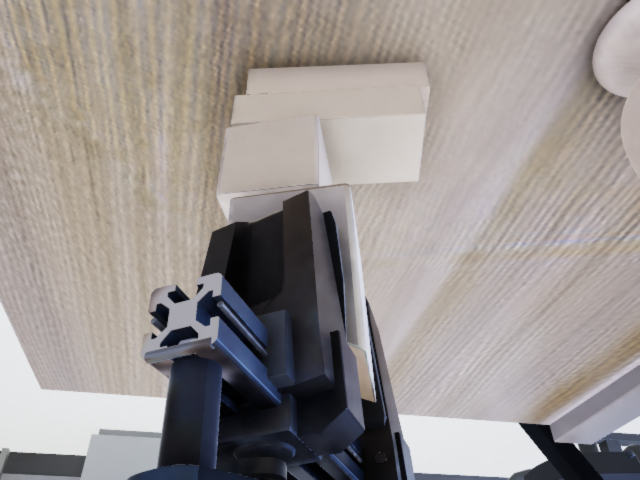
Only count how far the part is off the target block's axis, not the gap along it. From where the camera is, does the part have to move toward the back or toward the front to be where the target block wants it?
back
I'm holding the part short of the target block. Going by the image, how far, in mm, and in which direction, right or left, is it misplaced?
5.5 mm, right
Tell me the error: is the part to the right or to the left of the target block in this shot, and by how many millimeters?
To the right, 5.5 millimeters
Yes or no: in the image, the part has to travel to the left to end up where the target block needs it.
Yes
